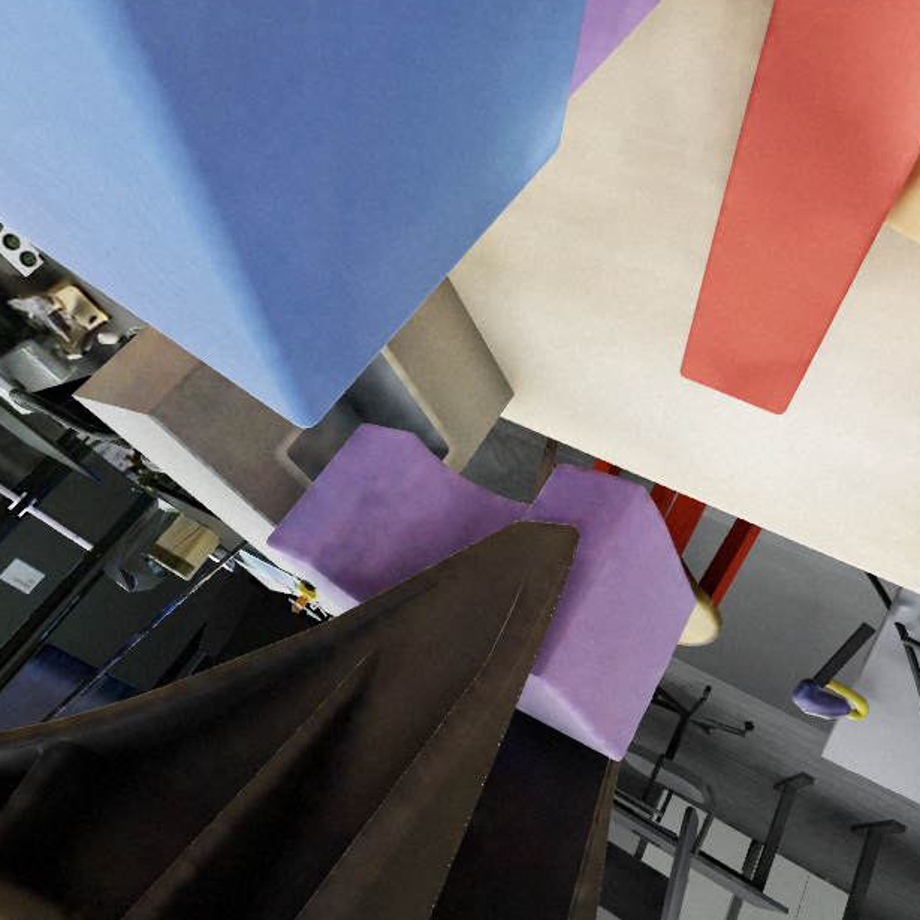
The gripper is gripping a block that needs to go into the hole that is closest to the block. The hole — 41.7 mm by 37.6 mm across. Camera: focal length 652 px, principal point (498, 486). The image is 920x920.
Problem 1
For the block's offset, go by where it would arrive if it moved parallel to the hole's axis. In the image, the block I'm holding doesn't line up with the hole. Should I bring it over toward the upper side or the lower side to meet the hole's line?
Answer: upper
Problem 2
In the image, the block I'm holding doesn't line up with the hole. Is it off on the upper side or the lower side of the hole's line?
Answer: lower
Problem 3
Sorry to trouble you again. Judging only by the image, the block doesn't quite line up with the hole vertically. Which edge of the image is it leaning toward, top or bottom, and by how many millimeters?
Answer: Bottom, 20.2 mm
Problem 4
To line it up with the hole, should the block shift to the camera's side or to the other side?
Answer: the other side
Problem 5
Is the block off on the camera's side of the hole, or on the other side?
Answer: the camera's side
